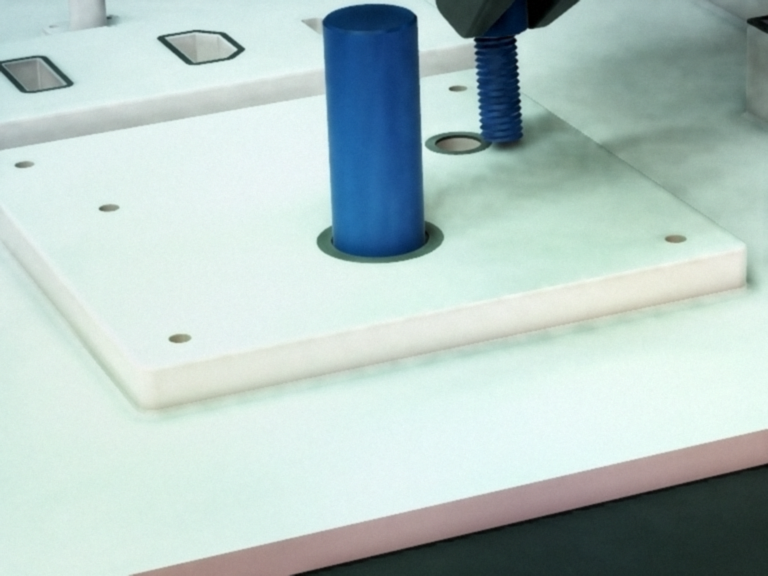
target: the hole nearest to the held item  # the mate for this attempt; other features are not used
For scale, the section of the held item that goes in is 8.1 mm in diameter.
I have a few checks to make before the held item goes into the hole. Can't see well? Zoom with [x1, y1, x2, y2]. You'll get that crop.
[410, 10, 610, 210]
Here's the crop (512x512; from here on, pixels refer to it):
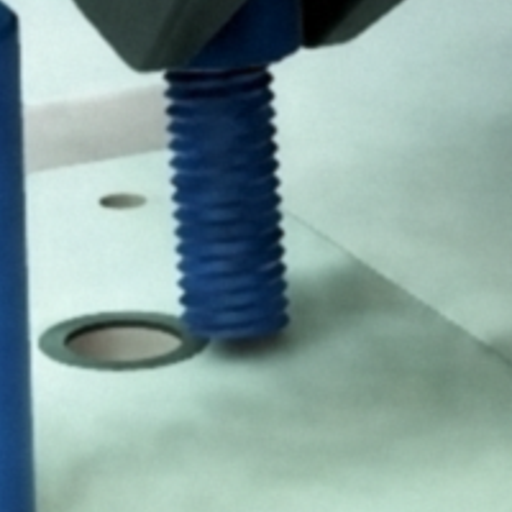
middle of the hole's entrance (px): (123, 340)
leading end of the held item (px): (235, 324)
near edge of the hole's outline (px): (123, 361)
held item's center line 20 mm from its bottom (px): (216, 58)
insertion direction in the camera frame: [0.04, 0.92, 0.39]
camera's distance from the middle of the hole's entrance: 54.2 cm
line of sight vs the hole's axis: 70°
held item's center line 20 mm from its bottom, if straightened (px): (229, 66)
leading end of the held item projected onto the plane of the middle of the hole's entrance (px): (235, 346)
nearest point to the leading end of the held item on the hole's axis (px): (122, 318)
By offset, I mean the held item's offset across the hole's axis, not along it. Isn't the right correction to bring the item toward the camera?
No
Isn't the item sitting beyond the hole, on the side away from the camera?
No
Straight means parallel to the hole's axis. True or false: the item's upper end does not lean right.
true
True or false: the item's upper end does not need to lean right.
false
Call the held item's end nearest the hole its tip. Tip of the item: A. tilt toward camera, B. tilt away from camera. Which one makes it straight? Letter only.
B
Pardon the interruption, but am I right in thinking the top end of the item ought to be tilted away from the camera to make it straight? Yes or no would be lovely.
No
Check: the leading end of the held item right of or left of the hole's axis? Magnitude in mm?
right, 8.3 mm
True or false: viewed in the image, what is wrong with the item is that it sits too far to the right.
True
